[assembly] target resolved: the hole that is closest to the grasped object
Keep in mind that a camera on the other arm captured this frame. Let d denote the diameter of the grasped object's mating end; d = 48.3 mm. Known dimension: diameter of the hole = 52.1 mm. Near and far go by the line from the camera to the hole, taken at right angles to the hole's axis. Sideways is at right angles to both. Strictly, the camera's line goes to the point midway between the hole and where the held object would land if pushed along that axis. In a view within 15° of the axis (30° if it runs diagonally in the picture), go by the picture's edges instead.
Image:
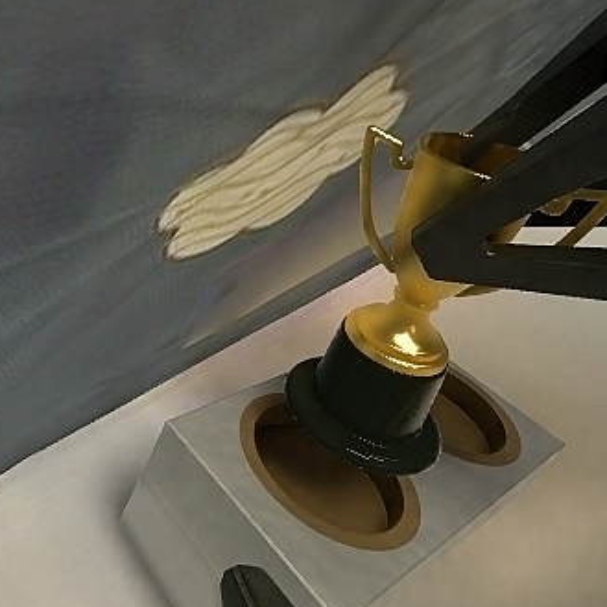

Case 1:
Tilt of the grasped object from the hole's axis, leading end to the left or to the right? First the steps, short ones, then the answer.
Leading end at (359, 412)
50 mm back along its center line: (417, 293)
If it were straight, that would be at (436, 296)
The difference has a component of 17.0 px to the left
At about 3.99 px/mm, that's 17.0 / 3.99 = 4.3 mm
Its tail end leans asin(4.3 / 50) = 5° that way, so its leading end points to the right
Answer: right

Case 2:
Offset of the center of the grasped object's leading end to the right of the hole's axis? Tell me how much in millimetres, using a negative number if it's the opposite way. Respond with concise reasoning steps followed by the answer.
Leading end at (359, 412), hole at (326, 462)
Gap along the axis ≈ 26.5 mm
Pushed straight in, it lands at (324, 463)
Its miss has a component of 0.8 px to the left
Scale that way ≈ 3.35 px/mm
Offset = 0.8 / 3.35 = 0.2 mm
Answer: -0.2

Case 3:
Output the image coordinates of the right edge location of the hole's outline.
(401, 517)

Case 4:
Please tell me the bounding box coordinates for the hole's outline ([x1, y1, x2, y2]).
[254, 404, 404, 534]

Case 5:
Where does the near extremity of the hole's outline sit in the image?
(298, 505)

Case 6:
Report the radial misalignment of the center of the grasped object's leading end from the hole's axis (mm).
1.3
